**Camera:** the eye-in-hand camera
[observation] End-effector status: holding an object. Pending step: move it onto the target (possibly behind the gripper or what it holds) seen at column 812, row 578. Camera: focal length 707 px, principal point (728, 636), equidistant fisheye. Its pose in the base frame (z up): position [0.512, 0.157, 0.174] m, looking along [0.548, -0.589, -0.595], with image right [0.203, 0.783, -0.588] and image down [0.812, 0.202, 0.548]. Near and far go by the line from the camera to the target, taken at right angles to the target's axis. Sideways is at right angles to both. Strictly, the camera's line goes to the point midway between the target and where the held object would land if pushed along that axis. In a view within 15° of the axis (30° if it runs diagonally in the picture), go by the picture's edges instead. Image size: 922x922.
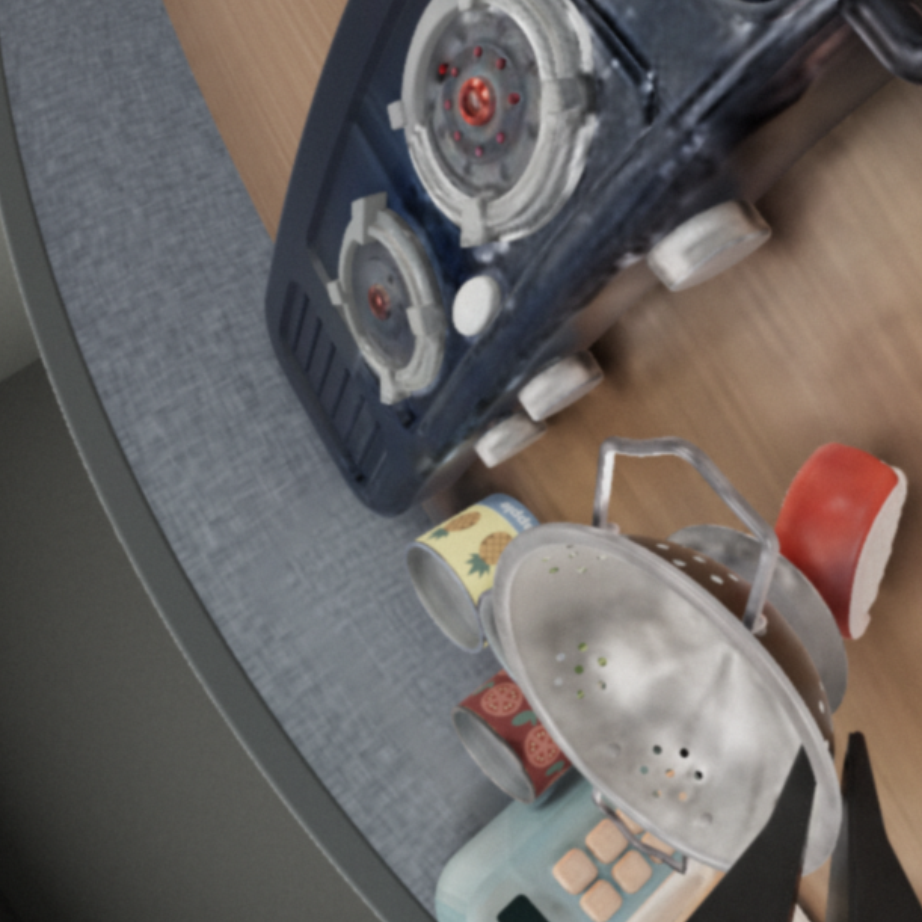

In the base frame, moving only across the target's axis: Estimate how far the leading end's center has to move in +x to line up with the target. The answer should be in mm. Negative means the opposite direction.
-1.5
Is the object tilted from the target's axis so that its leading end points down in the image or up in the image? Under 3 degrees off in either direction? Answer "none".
none
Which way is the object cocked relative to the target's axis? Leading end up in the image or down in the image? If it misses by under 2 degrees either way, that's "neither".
neither
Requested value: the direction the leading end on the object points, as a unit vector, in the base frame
[0.00, 0.00, -1.00]
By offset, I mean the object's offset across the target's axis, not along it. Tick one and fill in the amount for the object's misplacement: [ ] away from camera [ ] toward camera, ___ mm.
Away from camera, 4.6 mm
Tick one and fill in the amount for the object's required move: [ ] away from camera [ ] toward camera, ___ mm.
Toward camera, 4.6 mm
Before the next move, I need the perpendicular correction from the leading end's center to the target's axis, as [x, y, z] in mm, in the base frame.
[-1.5, 4.9, 0.0]
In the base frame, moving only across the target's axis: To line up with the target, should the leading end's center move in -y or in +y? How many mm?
+y, 4.9 mm
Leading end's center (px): (743, 632)
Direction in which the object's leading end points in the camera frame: [0.59, -0.55, 0.59]
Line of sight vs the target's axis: 45 degrees
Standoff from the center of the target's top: 26.0 mm
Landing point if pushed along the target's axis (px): (798, 580)
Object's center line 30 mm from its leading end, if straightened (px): (666, 704)
